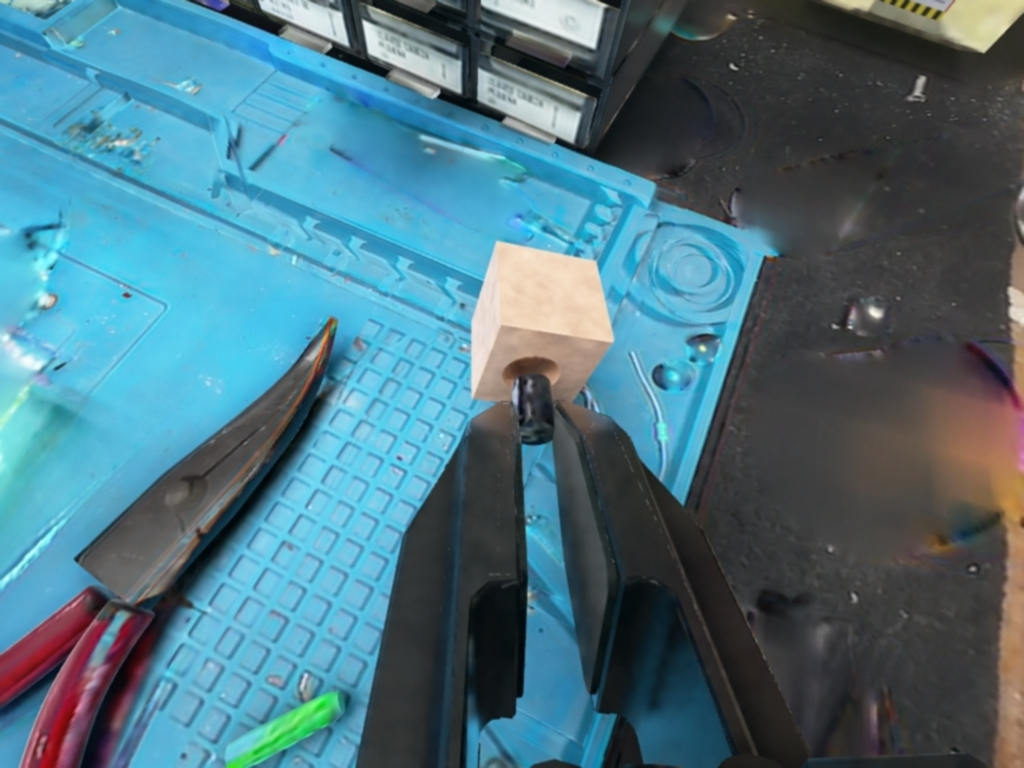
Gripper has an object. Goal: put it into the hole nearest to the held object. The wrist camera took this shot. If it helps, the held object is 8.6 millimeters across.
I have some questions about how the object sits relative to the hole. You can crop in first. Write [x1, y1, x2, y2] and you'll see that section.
[470, 360, 590, 480]
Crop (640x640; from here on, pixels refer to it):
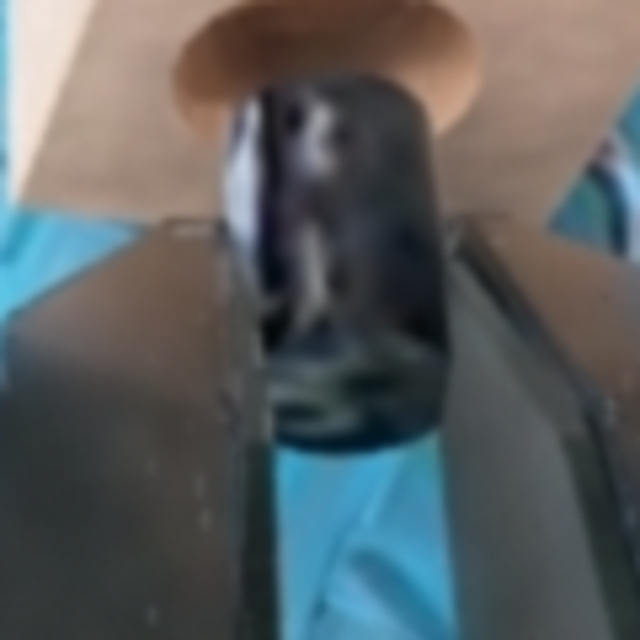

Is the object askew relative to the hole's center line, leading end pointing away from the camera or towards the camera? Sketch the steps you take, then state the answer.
If it were straight, the object would be seen about 54° from end-on
It's seen about 51° from end-on
Its rear end leans 54 - 51 = 3° towards the camera, so its leading end points away from the camera
Answer: Away

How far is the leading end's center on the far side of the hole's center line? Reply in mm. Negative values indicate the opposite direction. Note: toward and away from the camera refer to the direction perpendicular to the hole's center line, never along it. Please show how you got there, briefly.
Leading end at (328, 139), hole at (327, 79)
Gap along the axis ≈ 3.0 mm
Pushed straight in, it lands at (323, 80)
Its miss has a component of 0.3 px away from the camera
Scale that way ≈ 14.52 px/mm
Offset = 0.3 / 14.52 = 0.0 mm
Answer: 0.0
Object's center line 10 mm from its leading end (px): (345, 342)
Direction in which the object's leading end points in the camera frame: [-0.04, -0.77, 0.63]
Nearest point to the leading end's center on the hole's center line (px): (332, 139)
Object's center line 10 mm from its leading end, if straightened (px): (347, 350)
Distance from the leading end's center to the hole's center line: 0.2 mm
